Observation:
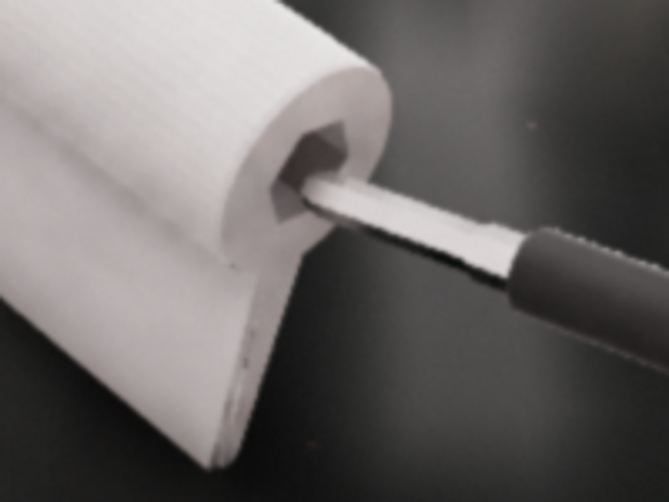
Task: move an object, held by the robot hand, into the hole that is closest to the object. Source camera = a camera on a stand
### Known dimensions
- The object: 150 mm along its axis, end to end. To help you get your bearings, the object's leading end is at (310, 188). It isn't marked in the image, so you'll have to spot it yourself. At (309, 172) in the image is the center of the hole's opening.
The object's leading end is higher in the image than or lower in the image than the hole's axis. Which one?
Lower
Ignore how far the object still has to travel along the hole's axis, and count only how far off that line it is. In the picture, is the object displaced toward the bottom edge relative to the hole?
Yes
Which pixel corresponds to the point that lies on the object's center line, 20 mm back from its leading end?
(520, 267)
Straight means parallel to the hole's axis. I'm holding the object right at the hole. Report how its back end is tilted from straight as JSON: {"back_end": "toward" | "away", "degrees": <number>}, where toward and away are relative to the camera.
{"back_end": "toward", "degrees": 4}
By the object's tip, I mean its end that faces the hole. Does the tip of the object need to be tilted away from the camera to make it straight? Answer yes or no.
no
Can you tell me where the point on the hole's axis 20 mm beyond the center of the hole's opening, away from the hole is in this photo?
(490, 303)
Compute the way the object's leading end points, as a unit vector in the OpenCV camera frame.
[-0.87, -0.33, 0.36]
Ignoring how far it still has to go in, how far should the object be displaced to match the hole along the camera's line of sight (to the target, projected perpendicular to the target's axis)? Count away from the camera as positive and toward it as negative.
+3 mm
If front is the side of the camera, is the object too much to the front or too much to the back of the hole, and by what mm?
Too much to the front, 3 mm.
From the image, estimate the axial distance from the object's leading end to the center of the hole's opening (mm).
2 mm
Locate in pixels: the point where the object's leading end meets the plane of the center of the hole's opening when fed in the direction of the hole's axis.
(290, 173)
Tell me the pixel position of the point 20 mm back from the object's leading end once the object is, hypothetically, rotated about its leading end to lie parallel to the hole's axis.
(496, 324)
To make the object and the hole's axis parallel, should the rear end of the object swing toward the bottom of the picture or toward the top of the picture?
Down
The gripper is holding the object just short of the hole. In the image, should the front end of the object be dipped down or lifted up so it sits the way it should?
up
